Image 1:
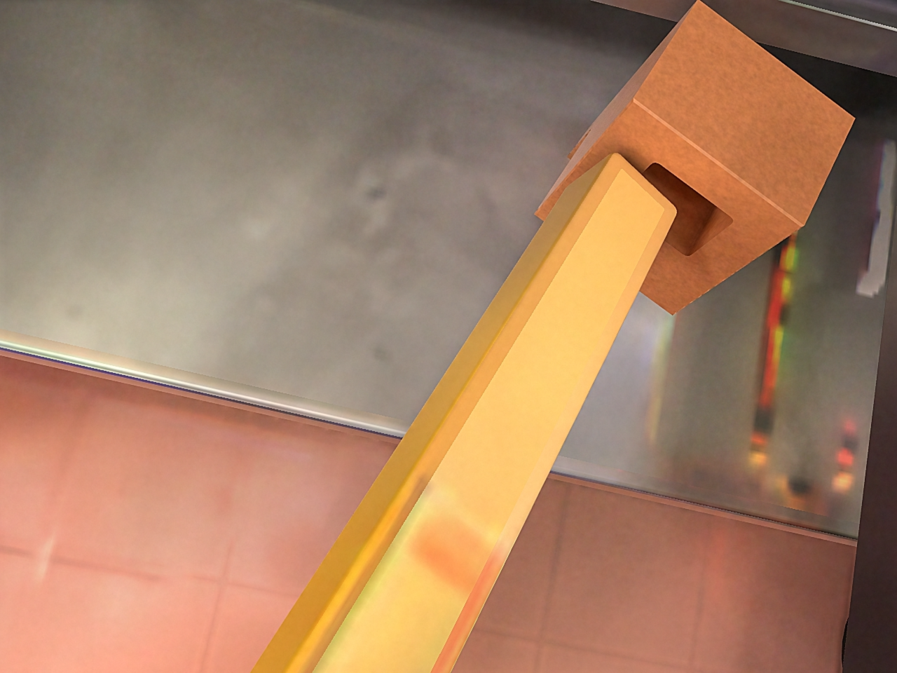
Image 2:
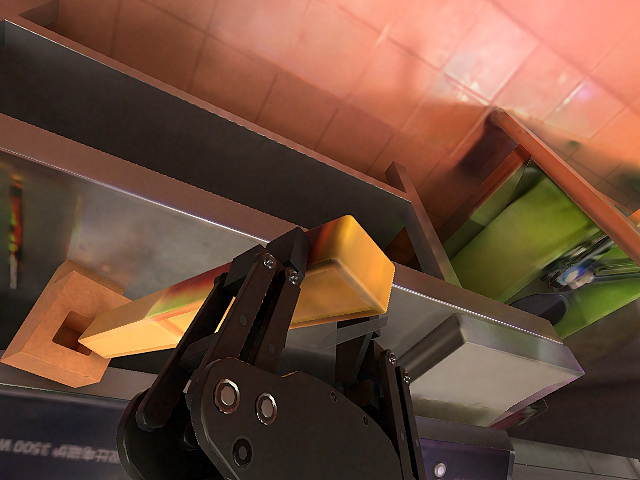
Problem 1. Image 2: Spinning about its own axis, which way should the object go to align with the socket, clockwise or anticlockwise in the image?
It should go anticlockwise.

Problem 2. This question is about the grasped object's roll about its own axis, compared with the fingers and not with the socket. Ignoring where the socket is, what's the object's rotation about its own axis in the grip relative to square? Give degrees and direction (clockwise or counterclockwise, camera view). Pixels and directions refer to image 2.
3° clockwise

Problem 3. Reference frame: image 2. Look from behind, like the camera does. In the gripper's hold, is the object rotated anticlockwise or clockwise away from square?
It's rotated clockwise by 3 degrees.

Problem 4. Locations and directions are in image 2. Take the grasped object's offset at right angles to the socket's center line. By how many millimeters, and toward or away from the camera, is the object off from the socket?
11 mm away from the camera.

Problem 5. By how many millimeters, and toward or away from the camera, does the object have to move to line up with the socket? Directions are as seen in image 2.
11 mm toward the camera.

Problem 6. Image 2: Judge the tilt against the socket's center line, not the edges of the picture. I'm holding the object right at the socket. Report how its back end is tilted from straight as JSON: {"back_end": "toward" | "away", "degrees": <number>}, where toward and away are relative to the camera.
{"back_end": "toward", "degrees": 4}

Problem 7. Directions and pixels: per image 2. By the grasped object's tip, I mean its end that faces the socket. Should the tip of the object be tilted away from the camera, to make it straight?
No

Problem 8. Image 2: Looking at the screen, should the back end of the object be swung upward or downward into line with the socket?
upward

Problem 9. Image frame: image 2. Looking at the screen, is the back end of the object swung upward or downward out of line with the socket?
downward

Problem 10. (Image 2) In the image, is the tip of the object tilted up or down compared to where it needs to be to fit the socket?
up

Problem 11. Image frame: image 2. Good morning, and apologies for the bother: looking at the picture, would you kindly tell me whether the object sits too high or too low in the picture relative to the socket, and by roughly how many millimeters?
Too low, by 8 mm
